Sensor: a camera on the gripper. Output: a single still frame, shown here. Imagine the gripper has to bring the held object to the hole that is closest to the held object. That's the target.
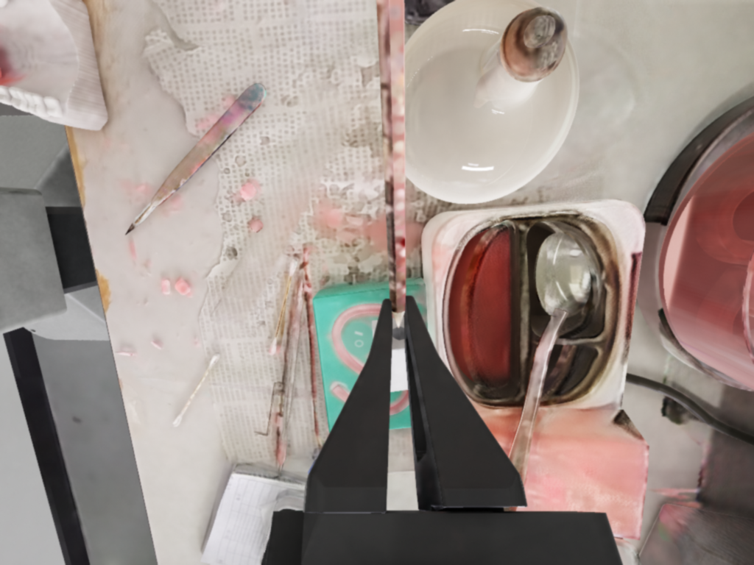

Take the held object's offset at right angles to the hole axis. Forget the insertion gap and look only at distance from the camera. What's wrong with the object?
Too close to the camera.
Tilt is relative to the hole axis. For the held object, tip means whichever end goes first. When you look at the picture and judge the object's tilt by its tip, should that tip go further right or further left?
The tip should go further left.
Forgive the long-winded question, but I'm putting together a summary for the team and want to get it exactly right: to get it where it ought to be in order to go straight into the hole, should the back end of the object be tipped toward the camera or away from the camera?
Toward
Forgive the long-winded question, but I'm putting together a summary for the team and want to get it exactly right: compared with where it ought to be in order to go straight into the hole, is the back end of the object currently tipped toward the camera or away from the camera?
Away
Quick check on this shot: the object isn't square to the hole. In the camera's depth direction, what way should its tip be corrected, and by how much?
Away from the camera, 5°
